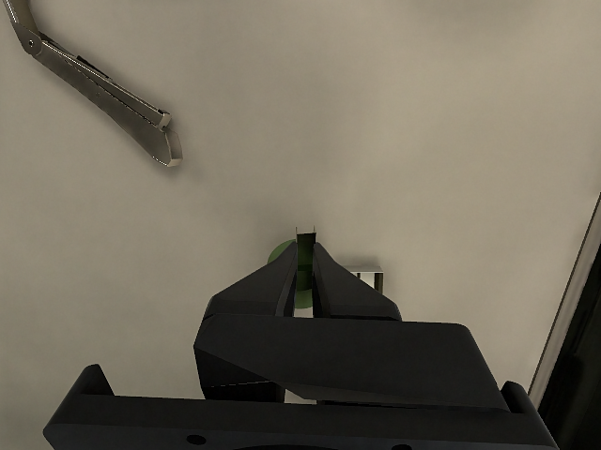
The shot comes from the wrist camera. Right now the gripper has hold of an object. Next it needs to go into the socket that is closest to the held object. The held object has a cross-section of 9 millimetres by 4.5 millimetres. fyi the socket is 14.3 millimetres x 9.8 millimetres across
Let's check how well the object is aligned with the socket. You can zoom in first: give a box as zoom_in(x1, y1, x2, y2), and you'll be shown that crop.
zoom_in(240, 200, 340, 300)
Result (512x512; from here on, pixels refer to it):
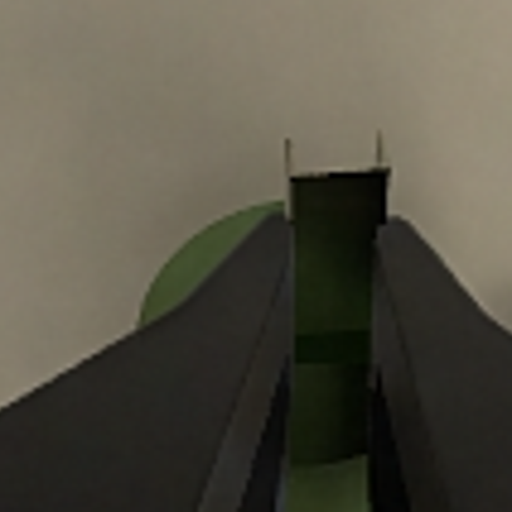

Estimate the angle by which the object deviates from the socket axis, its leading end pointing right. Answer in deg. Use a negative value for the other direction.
-4

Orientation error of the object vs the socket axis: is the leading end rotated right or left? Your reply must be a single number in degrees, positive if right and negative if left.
-4

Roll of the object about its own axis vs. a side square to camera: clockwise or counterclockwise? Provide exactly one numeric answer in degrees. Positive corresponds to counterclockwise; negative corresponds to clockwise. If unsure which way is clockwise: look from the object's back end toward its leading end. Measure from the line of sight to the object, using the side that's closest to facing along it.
9

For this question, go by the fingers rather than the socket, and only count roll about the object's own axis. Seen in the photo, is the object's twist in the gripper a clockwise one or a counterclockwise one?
It's a counterclockwise twist.

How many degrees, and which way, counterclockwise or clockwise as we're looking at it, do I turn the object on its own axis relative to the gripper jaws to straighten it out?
9 degrees clockwise

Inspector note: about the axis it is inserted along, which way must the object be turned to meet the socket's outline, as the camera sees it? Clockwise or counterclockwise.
clockwise

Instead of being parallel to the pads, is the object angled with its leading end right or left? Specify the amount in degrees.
0 degrees

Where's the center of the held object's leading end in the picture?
[332, 313]

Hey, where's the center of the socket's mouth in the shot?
[300, 324]

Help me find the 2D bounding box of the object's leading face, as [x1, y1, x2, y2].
[286, 291, 379, 335]

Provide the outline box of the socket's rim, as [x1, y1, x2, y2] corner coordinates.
[228, 284, 371, 364]

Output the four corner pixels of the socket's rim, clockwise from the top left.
[234, 286], [371, 284], [370, 363], [228, 364]

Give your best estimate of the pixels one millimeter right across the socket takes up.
9.8

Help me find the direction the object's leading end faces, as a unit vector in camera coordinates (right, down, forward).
[-0.01, 0.67, 0.74]

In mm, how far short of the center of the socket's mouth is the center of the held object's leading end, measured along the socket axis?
1 mm

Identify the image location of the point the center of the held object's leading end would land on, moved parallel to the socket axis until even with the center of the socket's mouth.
[333, 321]
